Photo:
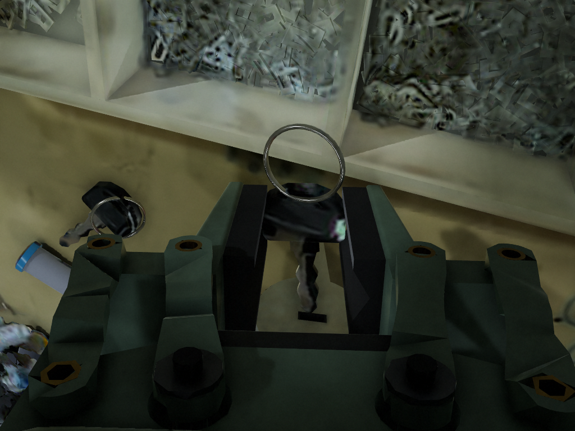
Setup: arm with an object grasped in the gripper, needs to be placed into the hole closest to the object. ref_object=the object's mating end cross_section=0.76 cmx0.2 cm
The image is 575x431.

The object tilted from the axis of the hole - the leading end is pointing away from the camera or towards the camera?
away
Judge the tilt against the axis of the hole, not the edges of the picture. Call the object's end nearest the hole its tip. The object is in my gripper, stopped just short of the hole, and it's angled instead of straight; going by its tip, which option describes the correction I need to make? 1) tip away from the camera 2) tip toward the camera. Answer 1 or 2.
2
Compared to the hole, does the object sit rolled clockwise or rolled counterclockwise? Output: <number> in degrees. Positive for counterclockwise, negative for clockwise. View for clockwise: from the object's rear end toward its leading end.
-4.8
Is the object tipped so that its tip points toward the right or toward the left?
Its tip points toward the right.
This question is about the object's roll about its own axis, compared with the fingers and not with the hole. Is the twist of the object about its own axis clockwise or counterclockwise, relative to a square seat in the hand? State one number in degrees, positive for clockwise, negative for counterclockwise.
5.8
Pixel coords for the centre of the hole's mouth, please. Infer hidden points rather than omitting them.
(312, 317)
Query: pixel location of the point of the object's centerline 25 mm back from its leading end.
(306, 260)
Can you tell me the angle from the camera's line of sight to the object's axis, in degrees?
42.2
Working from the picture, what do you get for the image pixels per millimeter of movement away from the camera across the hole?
2.0
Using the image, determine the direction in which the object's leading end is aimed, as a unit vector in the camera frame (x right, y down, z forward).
[0.07, 0.78, 0.62]
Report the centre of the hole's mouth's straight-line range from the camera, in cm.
21.5 cm
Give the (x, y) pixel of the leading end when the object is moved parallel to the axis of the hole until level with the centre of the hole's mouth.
(308, 316)
